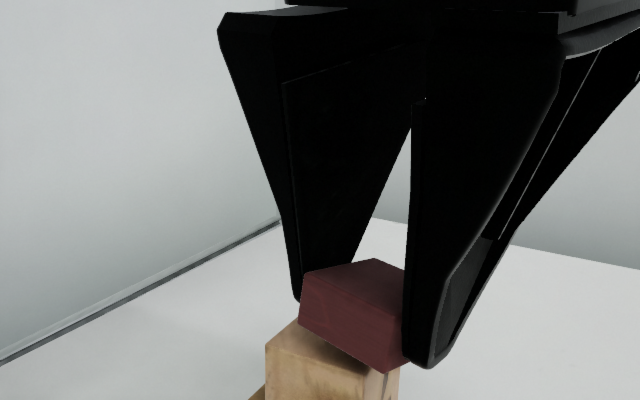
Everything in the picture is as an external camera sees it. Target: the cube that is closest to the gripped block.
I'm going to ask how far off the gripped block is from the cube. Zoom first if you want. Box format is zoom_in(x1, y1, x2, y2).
zoom_in(210, 80, 530, 400)
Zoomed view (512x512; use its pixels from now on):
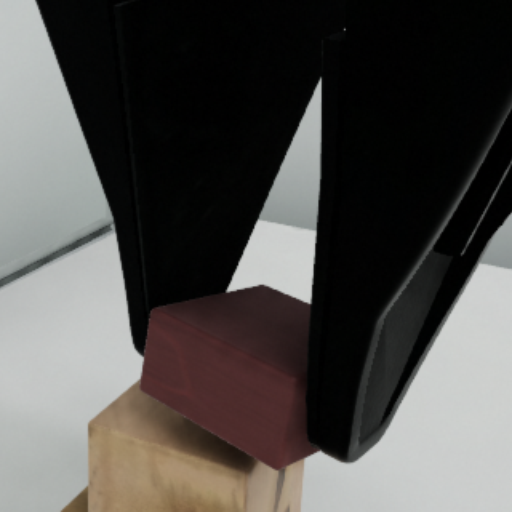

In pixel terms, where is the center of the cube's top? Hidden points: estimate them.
(202, 404)

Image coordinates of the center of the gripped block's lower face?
(261, 407)

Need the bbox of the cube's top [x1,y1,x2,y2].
[84, 351, 312, 472]

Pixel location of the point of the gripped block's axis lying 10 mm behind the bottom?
(271, 350)

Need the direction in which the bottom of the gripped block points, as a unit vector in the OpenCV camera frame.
[-0.15, 0.96, 0.22]

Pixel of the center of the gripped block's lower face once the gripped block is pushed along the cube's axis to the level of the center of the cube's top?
(260, 430)

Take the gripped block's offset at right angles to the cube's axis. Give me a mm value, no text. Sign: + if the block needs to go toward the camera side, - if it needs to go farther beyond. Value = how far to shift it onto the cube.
-7.5

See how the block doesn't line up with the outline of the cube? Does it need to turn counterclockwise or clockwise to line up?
counterclockwise

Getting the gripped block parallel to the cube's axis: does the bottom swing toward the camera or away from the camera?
Away

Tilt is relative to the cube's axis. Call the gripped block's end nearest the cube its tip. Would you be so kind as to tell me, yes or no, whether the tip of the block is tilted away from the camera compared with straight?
No

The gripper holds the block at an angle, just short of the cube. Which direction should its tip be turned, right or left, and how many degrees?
Right, 7 degrees

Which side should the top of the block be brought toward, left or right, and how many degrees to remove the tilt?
Left, 7°

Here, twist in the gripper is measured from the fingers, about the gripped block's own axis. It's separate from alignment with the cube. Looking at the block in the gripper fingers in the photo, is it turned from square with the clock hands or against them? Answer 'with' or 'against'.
with

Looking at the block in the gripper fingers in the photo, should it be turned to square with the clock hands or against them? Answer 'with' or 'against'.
against
